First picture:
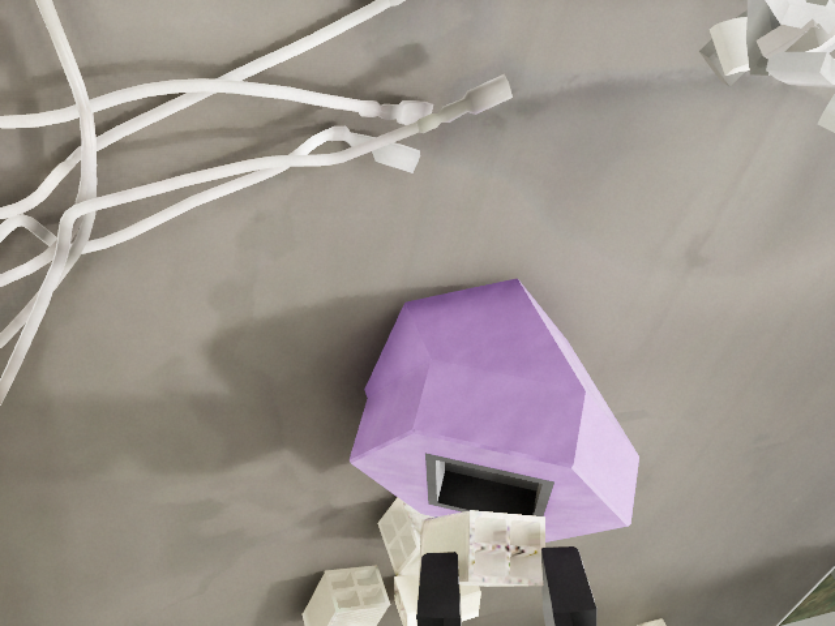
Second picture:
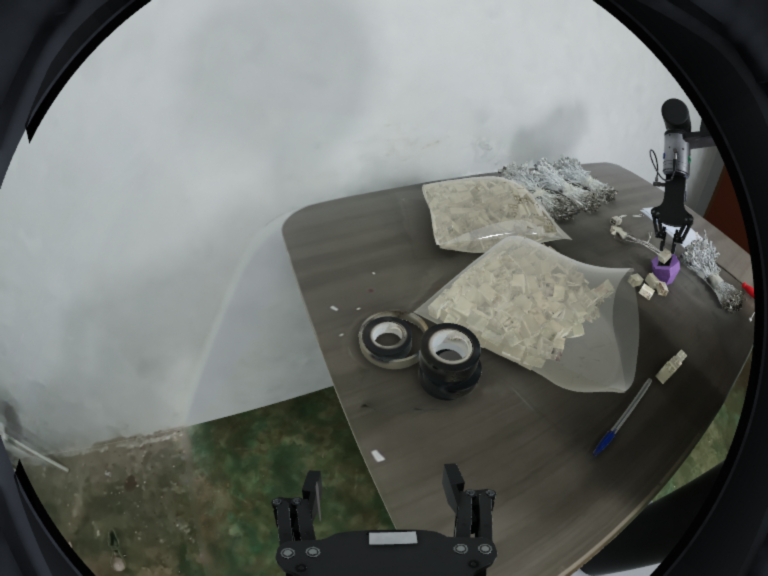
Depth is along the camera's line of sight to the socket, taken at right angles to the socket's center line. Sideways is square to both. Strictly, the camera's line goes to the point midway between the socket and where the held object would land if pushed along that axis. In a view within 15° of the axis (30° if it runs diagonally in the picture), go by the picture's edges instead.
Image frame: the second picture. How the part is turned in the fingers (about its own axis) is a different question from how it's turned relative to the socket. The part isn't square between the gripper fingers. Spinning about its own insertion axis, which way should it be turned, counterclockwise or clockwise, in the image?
counterclockwise
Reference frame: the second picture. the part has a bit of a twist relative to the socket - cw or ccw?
cw
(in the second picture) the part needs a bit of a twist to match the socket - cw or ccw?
ccw
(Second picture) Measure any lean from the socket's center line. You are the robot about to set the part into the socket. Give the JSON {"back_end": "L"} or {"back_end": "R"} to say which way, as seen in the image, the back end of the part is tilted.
{"back_end": "R"}
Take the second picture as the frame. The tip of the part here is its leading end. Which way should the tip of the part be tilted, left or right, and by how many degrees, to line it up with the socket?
Right, 7 degrees
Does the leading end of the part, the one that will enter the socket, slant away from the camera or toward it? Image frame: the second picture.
away
